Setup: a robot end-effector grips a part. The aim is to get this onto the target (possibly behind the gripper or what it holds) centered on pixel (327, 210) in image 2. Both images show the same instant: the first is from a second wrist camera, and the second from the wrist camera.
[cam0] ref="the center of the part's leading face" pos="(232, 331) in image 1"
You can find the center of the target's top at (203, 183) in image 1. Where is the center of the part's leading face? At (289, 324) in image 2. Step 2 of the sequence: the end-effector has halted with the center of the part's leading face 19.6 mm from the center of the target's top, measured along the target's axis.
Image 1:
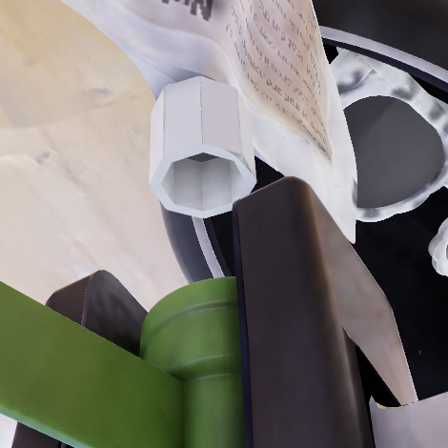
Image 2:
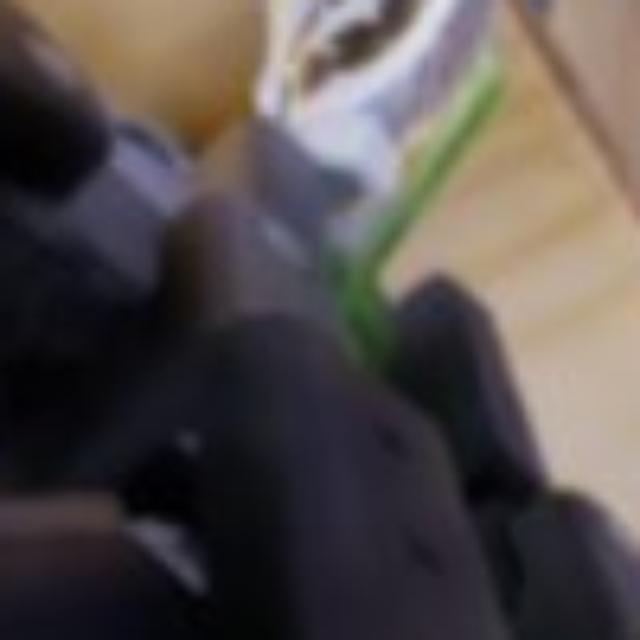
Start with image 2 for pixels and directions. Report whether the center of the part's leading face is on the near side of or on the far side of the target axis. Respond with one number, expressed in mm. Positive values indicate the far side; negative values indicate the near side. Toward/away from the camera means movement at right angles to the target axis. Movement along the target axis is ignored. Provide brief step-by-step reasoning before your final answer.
Image 2: leading end at (289, 324), target at (327, 210)
Image 1: leading end at (232, 331), target at (203, 183)
Let g be the gap along the axis, d the offset away from image 2's camera, and s the offset to the right in image 2
s ≈ 0.0 mm
In image 2 it looks 10.4 mm out along the axis: 0.41 g + 0.91 d = 10.4
In image 1 it looks 15.1 mm out along the axis: 0.72 g + 0.38 d - 0.58 s = 15.1
Solving: g = 19.6 mm, d = 2.6 mm
Final answer: 2.6

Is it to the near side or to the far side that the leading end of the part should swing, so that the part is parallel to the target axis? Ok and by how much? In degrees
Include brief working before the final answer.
Leading end at (289, 324)
10 mm back along its center line: (275, 372)
If it were straight, that would be at (270, 379)
The difference has a component of 8.1 px to the near side
At about 10.54 px/mm, that's 8.1 / 10.54 = 0.8 mm
Its back end leans asin(0.8 / 10) = 5° that way, so its leading end points to the far side
Final answer: near side, 5 deg

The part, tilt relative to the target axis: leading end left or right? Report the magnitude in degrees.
left, 1 deg
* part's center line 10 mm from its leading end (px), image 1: (232, 421)
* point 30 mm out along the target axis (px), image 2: (278, 356)
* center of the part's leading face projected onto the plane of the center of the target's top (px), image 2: (320, 233)
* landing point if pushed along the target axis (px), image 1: (221, 190)

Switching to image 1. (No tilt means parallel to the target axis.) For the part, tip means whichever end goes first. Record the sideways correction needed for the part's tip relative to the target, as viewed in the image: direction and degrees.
Left, 3°

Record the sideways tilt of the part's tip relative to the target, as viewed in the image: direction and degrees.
Right, 3°
